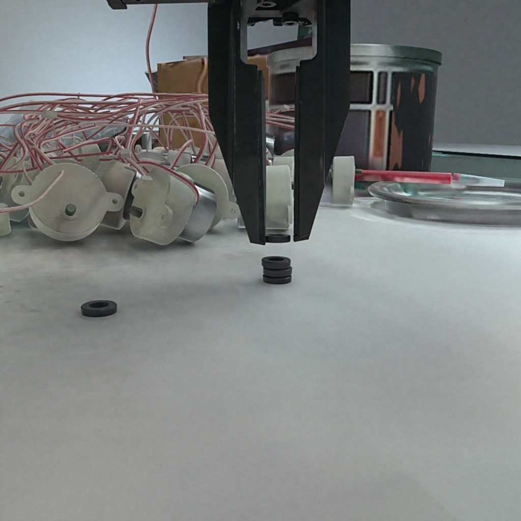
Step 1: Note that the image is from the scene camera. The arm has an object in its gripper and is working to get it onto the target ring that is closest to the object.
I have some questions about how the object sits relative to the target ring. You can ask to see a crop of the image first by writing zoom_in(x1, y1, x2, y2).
zoom_in(220, 190, 320, 290)
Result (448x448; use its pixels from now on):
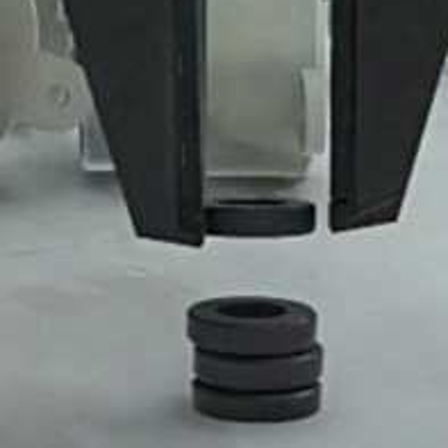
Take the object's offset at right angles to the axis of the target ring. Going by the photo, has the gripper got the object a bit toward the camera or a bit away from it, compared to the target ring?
A bit away from the camera, 2.5 mm.
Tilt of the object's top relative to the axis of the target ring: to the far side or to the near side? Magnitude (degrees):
far side, 5 degrees
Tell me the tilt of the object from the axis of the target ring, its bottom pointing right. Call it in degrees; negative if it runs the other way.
0
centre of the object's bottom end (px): (250, 231)
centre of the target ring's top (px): (251, 309)
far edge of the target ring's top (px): (251, 295)
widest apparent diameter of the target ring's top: 132 px
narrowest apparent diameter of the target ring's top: 29 px
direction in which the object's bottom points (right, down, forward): [-0.01, 0.99, 0.13]
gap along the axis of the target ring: 5.2 mm
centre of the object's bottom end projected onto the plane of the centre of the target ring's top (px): (249, 301)
